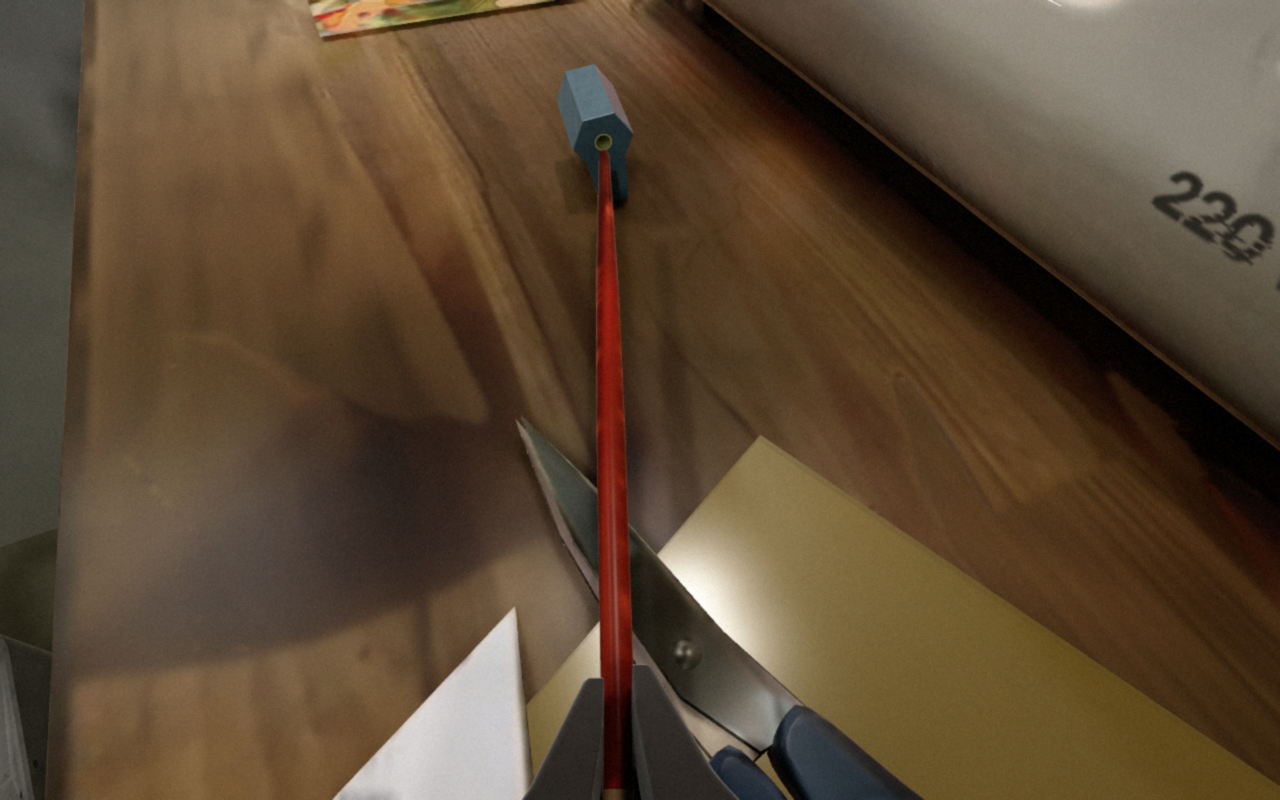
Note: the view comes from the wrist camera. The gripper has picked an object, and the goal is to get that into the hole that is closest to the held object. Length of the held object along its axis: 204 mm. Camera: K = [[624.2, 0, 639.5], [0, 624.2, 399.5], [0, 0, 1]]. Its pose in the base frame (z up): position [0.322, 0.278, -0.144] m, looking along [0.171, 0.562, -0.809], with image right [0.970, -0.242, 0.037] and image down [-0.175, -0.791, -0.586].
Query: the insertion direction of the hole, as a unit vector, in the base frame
[0.00, 1.00, 0.00]
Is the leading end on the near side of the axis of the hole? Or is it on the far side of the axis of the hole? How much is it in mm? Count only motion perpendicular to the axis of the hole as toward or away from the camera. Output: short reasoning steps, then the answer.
Leading end at [604, 153], hole at [603, 142]
Gap along the axis ≈ 10.4 mm
Pushed straight in, it lands at [597, 135]
Its miss has a component of 8.3 px to the near side
Scale that way ≈ 2.66 px/mm
Offset = 8.3 / 2.66 = 3.1 mm
=> 3.1 mm to the near side
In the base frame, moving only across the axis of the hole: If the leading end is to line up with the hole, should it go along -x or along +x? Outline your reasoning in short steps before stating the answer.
Move right ≈ 1.1 mm, along [0.95, 0.00, 0.31]
Move to the far side ≈ 3.1 mm, along [0.31, 0.00, -0.95]
x: 1.1 × 0.95 + 3.1 × 0.31 = 2.0 mm
=> +x
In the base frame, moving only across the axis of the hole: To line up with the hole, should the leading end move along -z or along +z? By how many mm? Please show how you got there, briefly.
Move right ≈ 1.1 mm, along [0.95, 0.00, 0.31]
Move to the far side ≈ 3.1 mm, along [0.31, 0.00, -0.95]
z: 1.1 × 0.31 + 3.1 × -0.95 = -2.6 mm
=> 2.6 mm -z
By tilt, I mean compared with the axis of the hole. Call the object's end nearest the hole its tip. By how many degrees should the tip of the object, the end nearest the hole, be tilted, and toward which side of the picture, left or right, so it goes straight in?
11° to the left
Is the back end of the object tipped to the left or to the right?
left
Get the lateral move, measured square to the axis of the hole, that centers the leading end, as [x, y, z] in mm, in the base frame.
[2.0, 0.0, -2.6]
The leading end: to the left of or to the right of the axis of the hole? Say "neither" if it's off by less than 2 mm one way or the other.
neither
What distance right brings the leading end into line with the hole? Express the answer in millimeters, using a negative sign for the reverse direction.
1.1
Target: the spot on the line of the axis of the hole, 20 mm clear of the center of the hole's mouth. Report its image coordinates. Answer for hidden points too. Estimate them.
[616, 176]
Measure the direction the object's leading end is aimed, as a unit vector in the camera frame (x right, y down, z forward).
[-0.04, -0.82, 0.58]
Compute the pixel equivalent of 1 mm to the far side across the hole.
2.6
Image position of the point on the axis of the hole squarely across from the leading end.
[609, 159]
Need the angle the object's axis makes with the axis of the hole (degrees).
12
